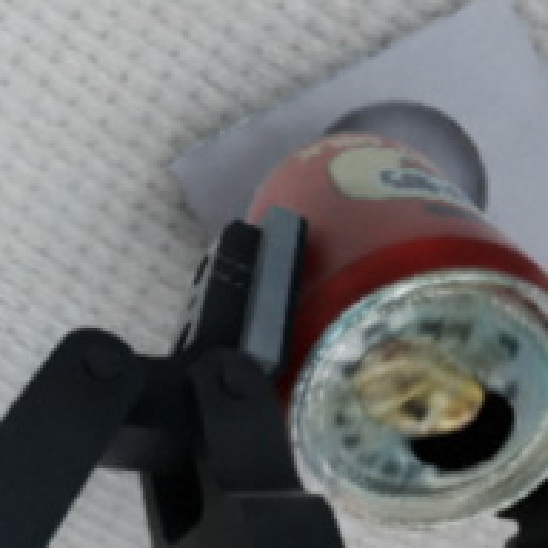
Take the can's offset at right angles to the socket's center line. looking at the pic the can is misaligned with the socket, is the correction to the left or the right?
to the right
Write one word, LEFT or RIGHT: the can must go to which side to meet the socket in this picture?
RIGHT
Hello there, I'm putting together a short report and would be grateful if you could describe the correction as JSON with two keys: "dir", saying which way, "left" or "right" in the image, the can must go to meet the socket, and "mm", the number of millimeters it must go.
{"dir": "right", "mm": 17.3}
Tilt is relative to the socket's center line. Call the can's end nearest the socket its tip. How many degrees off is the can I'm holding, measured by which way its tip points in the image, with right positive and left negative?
-4.4°
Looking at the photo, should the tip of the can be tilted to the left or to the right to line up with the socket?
To the right.
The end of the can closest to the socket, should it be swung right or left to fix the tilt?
It should be swung right.
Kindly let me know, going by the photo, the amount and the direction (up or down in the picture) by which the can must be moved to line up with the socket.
Up, 2.6 mm
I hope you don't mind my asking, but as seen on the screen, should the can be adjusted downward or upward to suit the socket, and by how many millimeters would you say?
Upward, 2.6 mm
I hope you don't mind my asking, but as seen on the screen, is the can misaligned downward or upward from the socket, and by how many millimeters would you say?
Downward, 2.6 mm
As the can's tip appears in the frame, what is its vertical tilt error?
Tip tilted up
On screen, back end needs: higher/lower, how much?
Higher, 8.3°
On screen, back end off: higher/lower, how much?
Lower, 8.3°
